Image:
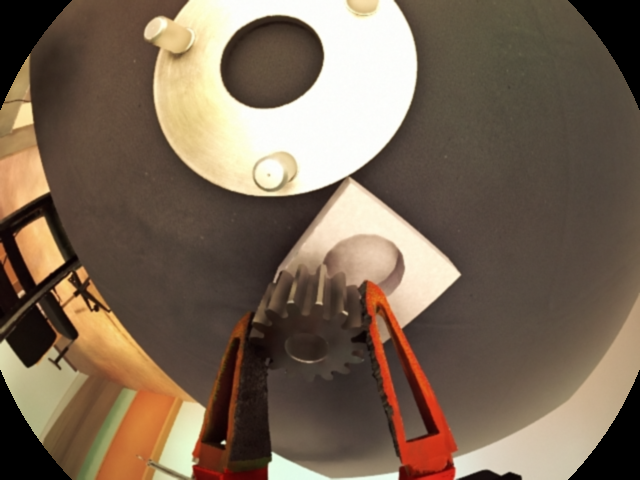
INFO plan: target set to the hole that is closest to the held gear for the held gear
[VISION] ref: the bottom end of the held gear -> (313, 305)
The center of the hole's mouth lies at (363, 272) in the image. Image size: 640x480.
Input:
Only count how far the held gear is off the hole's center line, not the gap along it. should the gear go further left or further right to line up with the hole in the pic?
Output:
further right
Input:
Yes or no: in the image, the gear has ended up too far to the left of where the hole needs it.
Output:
Yes
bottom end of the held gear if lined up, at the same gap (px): (369, 300)
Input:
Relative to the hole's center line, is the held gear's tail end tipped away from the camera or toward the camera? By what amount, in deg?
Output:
3.8° toward
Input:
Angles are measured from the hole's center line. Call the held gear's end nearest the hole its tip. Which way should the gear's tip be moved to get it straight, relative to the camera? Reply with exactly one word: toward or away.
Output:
toward
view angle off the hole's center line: 34.0°
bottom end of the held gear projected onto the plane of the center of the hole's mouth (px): (316, 277)
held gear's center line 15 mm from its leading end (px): (309, 329)
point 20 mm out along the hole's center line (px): (368, 297)
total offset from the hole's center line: 24 mm
